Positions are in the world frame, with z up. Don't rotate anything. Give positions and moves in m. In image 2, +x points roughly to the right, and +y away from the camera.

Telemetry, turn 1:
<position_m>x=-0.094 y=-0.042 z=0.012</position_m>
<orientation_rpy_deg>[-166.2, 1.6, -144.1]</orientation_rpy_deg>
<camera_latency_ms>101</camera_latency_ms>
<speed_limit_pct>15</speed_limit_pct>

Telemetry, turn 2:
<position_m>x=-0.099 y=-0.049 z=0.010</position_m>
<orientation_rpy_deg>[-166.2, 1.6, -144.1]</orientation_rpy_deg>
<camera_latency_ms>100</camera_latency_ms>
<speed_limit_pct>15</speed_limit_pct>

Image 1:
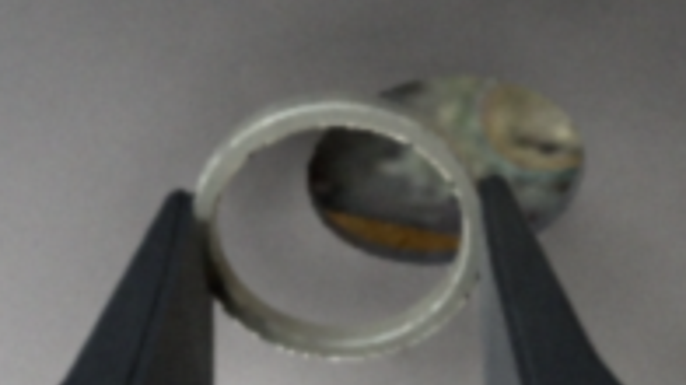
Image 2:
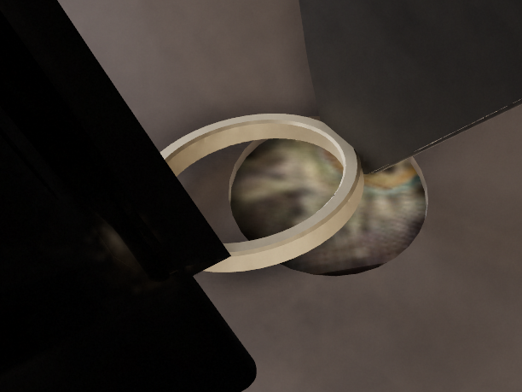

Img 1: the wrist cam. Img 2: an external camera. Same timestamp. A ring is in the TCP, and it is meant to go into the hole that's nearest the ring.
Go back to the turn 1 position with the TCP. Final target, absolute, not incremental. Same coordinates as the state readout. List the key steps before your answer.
Now at x=-0.099 y=-0.049 z=0.010
Move by x=0.005 y=0.007 z=0.002
x: -0.099 + 0.005 = -0.094
y: -0.049 + 0.007 = -0.042
z: 0.010 + 0.002 = 0.012
Answer: x=-0.094 y=-0.042 z=0.012
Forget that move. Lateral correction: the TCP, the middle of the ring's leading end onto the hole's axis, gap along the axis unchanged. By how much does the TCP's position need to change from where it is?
x=0.010 y=0.006 z=0.000
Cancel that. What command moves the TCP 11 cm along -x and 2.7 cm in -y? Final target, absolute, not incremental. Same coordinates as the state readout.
x=-0.209 y=-0.076 z=0.010
